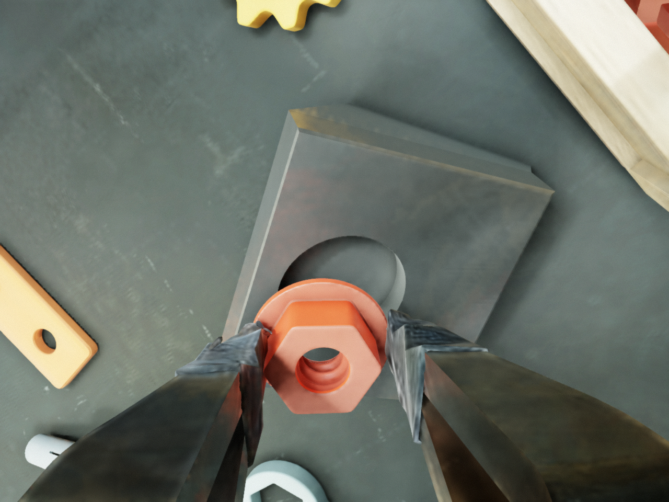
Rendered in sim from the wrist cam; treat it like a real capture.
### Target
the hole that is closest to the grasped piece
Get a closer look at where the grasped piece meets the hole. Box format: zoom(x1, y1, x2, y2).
zoom(110, 80, 520, 490)
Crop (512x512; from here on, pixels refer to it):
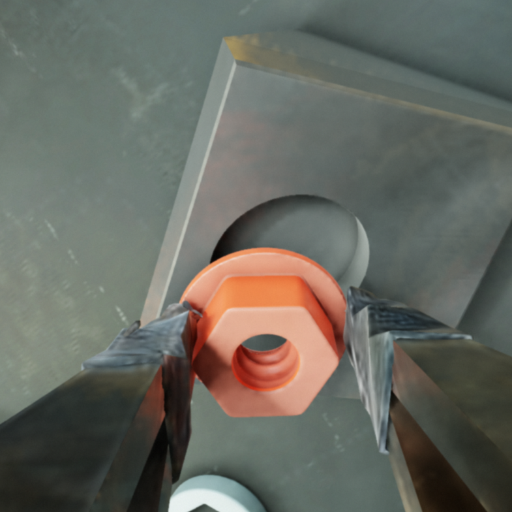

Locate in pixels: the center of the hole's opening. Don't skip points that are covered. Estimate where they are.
(290,267)

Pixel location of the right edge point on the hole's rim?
(367,237)

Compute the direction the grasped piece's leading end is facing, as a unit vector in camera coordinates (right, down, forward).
[-0.06, -0.41, 0.91]

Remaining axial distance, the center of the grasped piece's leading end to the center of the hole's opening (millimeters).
22 mm

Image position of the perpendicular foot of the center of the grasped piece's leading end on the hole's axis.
(316,328)

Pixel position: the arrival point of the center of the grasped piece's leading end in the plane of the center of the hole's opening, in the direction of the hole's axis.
(242,261)

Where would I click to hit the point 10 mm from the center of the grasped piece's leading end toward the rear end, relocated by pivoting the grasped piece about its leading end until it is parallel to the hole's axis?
(273,356)

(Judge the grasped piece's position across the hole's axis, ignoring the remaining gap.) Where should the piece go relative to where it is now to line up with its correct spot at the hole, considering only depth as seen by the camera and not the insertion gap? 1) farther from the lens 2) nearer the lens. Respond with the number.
1

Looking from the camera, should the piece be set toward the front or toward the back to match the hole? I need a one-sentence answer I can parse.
It should be set toward the back.

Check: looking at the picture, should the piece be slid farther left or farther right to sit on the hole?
Farther right

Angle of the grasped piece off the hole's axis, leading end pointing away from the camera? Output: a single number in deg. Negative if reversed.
9

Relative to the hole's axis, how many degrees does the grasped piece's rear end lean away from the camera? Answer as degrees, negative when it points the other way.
-9
